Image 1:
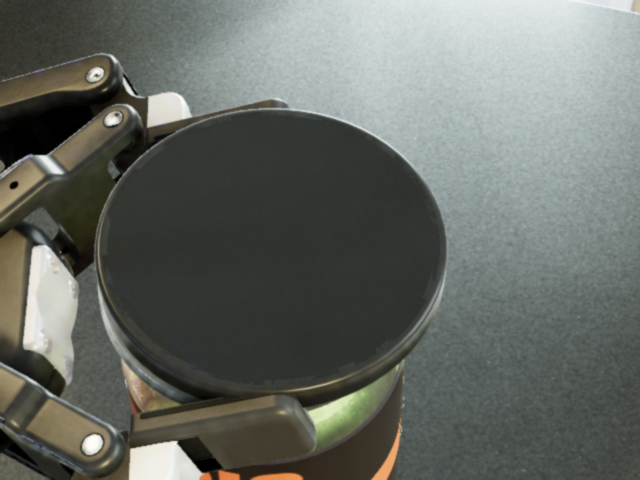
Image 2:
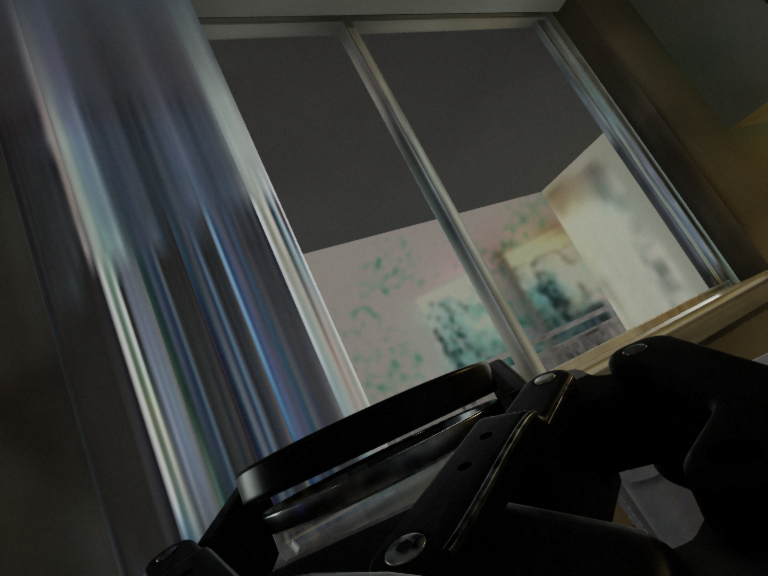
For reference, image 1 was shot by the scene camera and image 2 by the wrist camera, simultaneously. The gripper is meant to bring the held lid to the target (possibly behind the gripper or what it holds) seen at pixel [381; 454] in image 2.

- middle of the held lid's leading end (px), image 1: [271, 261]
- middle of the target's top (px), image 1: [257, 270]
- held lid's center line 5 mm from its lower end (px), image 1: [271, 249]
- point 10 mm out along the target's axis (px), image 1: [255, 245]
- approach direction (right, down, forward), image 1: [0.01, 0.60, 0.80]
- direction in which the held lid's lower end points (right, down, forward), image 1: [-0.01, 0.59, 0.81]
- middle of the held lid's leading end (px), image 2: [377, 446]
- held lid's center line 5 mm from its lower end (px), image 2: [371, 430]
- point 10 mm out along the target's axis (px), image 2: [367, 422]
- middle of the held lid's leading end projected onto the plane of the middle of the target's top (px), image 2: [381, 453]
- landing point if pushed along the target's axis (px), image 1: [272, 267]
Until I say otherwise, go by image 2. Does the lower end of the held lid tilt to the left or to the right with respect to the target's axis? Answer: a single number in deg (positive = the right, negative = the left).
-1
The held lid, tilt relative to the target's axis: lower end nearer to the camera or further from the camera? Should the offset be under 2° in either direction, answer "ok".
ok
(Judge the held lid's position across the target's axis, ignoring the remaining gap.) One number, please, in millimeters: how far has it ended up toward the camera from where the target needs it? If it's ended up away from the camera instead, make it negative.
-3.5 mm
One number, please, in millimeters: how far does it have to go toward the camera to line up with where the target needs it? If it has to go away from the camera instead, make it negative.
+3.5 mm
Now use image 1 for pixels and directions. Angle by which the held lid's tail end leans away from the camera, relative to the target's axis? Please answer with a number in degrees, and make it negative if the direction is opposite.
-1
